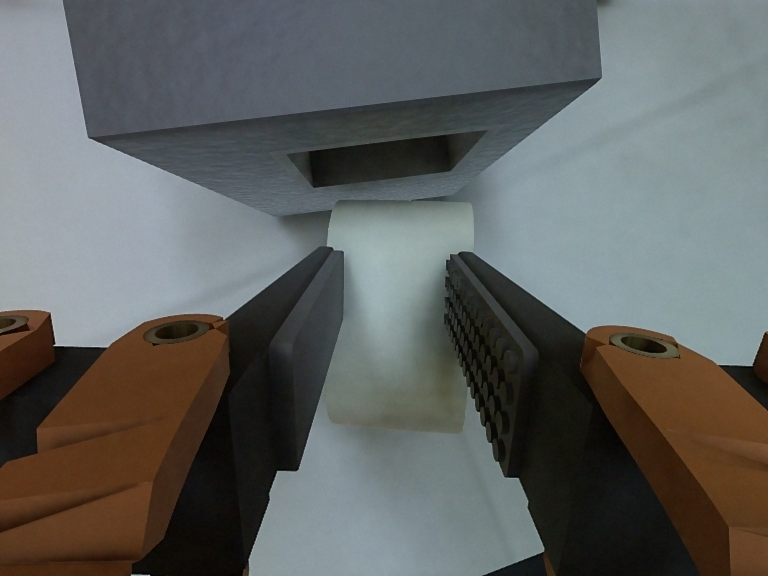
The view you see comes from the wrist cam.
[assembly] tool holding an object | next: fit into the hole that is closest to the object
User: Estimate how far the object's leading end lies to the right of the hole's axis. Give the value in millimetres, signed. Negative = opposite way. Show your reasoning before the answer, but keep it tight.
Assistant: Leading end at [404, 201], hole at [384, 164]
Gap along the axis ≈ 6.8 mm
Pushed straight in, it lands at [401, 180]
Its miss has a component of 15.1 px to the right
Scale that way ≈ 3.39 px/mm
Offset = 15.1 / 3.39 = 4.5 mm
Answer: 4.5
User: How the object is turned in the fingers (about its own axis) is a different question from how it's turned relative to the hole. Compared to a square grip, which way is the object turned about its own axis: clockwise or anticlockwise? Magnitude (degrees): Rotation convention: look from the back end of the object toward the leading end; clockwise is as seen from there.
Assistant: Anticlockwise, 6°
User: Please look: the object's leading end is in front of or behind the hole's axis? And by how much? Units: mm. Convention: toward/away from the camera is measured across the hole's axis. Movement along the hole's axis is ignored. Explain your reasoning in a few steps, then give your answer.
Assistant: Leading end at [404, 201], hole at [384, 164]
Gap along the axis ≈ 6.8 mm
Pushed straight in, it lands at [401, 180]
Its miss has a component of 17.8 px away from the viewer
Scale that way ≈ 0.71 px/mm
Offset = 17.8 / 0.71 = 25.1 mm
Answer: Behind, 25.1 mm
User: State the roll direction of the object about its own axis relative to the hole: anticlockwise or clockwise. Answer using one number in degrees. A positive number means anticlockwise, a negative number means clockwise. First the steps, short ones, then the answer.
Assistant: Across its leading end, its midline runs from [341, 200] to [469, 202]
Matched to the hole, that would run from [339, 199] to [468, 203]
So it's rolled about 8° anticlockwise
Answer: 8
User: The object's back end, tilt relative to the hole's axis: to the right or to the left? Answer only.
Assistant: Left
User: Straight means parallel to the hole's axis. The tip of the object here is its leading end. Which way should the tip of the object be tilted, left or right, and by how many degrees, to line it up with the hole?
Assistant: Left, 9 degrees
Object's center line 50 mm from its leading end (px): [399, 350]
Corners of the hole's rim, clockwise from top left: [285, 153], [489, 129], [450, 171], [313, 188]
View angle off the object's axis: 82°
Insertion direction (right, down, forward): [-0.13, -0.99, -0.08]
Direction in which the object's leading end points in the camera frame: [0.03, -1.00, -0.09]
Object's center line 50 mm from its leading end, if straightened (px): [422, 349]
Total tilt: 9°
